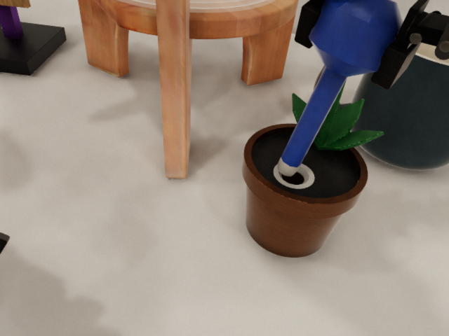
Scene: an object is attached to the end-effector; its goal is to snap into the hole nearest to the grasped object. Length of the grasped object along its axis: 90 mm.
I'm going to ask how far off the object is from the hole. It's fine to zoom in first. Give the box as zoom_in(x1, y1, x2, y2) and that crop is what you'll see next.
zoom_in(220, 110, 320, 210)
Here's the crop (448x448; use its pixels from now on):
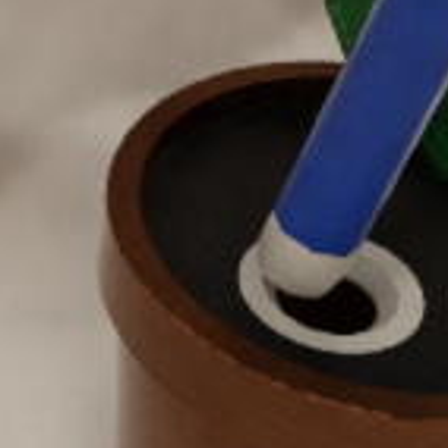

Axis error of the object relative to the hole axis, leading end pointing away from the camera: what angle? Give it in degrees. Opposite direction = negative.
-9

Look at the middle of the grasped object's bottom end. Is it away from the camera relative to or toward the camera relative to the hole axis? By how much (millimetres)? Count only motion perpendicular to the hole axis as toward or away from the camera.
Toward, 3.1 mm

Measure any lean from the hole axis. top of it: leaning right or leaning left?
right

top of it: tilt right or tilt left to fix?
left
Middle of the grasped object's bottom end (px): [292, 275]
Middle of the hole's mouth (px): [331, 288]
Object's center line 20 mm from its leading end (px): [364, 135]
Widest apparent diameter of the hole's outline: 129 px
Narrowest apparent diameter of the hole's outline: 81 px
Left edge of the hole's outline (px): [268, 271]
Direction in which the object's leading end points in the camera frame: [-0.30, 0.77, 0.56]
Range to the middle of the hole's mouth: 20.6 cm
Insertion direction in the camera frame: [-0.09, 0.75, 0.66]
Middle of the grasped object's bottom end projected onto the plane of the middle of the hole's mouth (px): [287, 294]
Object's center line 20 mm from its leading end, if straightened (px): [328, 139]
